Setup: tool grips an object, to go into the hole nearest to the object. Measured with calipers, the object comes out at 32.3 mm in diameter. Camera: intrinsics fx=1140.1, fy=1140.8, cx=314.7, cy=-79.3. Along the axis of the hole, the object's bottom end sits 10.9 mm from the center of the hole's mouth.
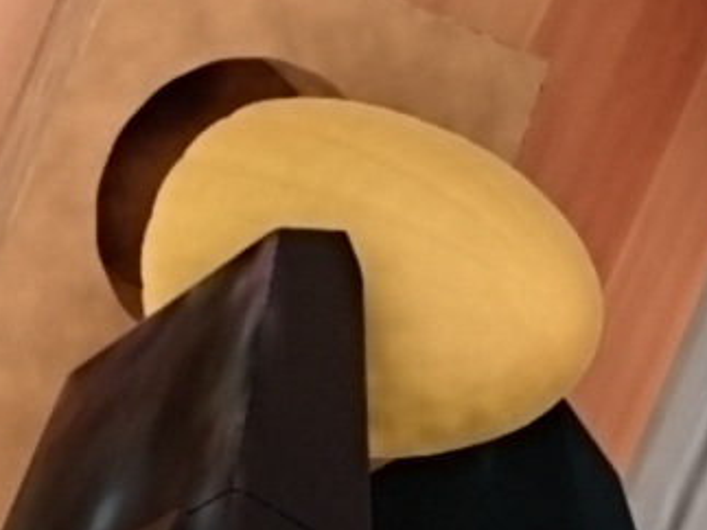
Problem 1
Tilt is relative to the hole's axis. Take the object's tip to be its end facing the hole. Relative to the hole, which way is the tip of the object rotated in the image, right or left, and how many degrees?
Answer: Left, 11.5 degrees
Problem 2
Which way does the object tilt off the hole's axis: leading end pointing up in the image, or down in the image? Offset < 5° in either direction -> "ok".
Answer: Down
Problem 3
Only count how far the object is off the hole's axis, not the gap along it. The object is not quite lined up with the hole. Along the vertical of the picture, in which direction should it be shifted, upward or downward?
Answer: Upward
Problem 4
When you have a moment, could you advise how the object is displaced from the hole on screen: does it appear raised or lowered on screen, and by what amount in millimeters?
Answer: Lowered, 3.2 mm
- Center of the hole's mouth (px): (247,208)
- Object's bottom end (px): (290,259)
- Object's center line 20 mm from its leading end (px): (398,281)
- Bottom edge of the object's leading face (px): (299,428)
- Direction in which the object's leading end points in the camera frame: [-0.49, 0.16, 0.86]
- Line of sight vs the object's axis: 28.4°
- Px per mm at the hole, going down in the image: 9.2
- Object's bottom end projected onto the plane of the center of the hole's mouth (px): (263,236)
